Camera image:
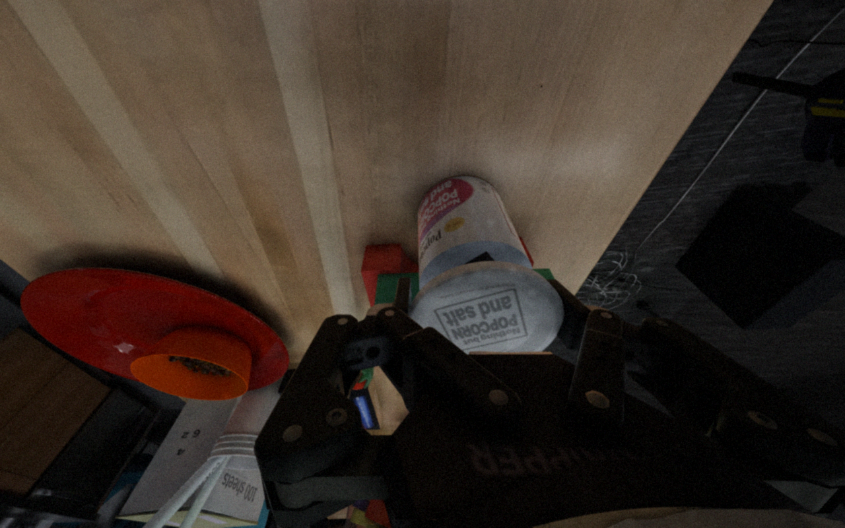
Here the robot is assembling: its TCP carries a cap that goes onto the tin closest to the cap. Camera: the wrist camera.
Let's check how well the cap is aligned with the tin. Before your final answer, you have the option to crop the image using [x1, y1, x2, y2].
[330, 140, 570, 380]
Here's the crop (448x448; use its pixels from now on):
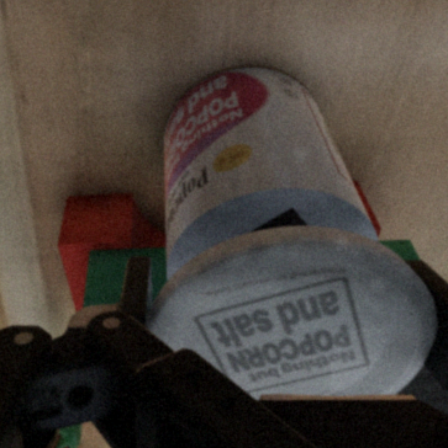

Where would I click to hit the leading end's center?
(282, 334)

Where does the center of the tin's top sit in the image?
(271, 271)

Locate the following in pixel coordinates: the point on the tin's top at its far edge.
(285, 331)

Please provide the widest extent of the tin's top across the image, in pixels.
215 px

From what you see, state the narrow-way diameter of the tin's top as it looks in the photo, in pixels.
143 px

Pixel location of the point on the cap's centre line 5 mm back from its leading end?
(285, 347)

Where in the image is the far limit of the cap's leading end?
(301, 411)

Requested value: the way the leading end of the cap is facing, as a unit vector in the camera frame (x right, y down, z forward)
[0.00, -0.60, 0.80]

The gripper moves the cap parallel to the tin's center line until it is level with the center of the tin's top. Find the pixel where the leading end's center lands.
(262, 246)

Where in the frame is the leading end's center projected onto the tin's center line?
(292, 357)

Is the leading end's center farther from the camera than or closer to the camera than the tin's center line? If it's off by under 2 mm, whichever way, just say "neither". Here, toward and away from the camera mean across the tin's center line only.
Closer

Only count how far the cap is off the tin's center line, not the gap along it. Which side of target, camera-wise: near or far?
Near.

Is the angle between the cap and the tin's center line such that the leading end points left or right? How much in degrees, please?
0°

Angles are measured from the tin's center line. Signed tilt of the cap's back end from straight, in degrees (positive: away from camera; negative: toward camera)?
-6°

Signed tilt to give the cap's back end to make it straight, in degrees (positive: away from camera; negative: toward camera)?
+6°
